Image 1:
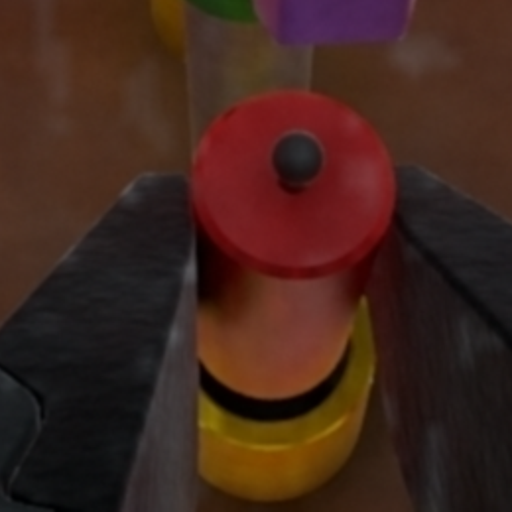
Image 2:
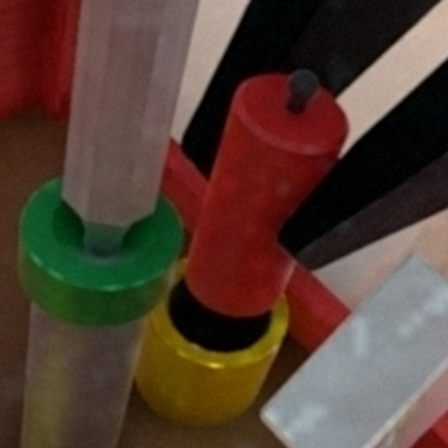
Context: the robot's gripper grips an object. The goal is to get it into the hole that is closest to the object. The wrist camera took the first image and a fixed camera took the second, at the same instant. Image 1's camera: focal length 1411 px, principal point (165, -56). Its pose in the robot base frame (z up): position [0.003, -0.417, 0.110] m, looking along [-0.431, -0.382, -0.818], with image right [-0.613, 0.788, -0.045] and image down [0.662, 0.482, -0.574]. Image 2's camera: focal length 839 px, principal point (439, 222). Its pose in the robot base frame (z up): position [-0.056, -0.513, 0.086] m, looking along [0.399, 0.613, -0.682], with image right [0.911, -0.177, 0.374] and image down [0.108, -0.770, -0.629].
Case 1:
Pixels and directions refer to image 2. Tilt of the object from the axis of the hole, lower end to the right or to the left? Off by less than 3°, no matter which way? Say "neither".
neither

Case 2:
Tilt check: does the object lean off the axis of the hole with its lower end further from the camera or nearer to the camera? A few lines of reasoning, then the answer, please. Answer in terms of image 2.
If it were straight, the object would be seen about 38° from end-on
It's seen about 42° from end-on
Its top leans 42 - 38 = 4° further from the camera, so its lower end points nearer to the camera
Answer: nearer

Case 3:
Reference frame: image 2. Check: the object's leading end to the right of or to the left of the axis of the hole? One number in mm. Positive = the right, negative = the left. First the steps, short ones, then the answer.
Lower end at (234, 279), hole at (221, 307)
Gap along the axis ≈ 6.4 mm
Pushed straight in, it lands at (225, 305)
Its miss has a component of 2.7 px to the right
Scale that way ≈ 6.96 px/mm
Offset = 2.7 / 6.96 = 0.4 mm
Answer: 0.4
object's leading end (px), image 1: (267, 319)
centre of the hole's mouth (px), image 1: (267, 338)
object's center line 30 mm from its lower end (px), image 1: (291, 189)
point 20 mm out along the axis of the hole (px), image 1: (270, 251)
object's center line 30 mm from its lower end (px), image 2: (290, 121)
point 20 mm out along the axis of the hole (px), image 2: (252, 221)
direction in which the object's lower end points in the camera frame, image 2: [-0.38, 0.67, 0.63]
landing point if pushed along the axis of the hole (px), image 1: (266, 344)

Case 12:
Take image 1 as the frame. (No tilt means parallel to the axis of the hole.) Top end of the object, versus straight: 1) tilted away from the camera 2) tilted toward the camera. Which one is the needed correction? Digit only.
1

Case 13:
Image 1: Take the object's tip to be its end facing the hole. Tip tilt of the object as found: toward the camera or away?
As found, the tip is tilted 3° away from the camera.
